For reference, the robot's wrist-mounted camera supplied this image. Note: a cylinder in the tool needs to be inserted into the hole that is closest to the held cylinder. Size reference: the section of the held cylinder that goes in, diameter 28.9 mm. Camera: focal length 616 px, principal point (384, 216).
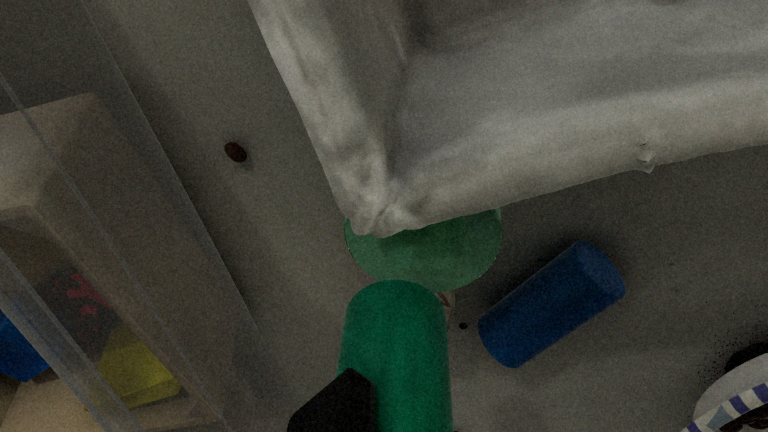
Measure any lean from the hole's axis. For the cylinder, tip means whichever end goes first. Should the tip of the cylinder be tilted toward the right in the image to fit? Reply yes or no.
yes
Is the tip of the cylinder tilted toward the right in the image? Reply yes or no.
no
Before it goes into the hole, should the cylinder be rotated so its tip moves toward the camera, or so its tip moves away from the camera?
It should be rotated so its tip moves toward the camera.
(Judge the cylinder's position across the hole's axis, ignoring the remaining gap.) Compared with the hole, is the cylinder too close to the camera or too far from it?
Too far
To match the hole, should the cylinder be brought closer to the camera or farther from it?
Closer
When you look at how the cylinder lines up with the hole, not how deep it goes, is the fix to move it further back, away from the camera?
No
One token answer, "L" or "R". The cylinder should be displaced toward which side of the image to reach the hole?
R
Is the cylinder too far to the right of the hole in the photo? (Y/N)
N
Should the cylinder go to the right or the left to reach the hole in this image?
The right
